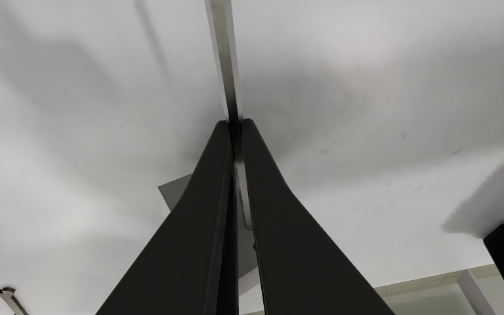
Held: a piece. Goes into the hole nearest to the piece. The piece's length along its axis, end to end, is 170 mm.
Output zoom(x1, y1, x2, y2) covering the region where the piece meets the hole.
zoom(180, 180, 280, 280)
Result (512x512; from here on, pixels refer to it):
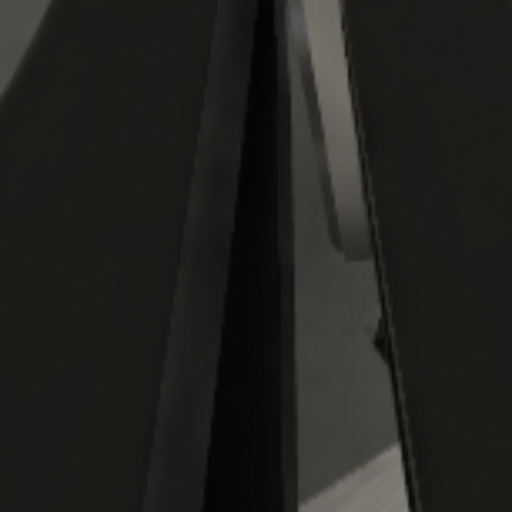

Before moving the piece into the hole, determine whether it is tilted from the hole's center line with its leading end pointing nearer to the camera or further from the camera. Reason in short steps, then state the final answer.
Leading end at [355, 239]
30 mm back along its center line: [335, 90]
If it were straight, that would be at [391, 55]
The difference has a component of 43.1 px nearer to the camera
At about 9.69 px/mm, that's 43.1 / 9.69 = 4.4 mm
Its back end leans asin(4.4 / 30) = 8° that way, so its leading end points further from the camera
=> further

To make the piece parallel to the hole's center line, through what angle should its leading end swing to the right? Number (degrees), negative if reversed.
-7

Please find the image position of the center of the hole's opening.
[415, 326]

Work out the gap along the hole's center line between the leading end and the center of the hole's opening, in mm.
13.2

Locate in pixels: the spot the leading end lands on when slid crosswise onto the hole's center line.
[432, 264]

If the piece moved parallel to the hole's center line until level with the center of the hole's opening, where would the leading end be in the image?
[343, 303]
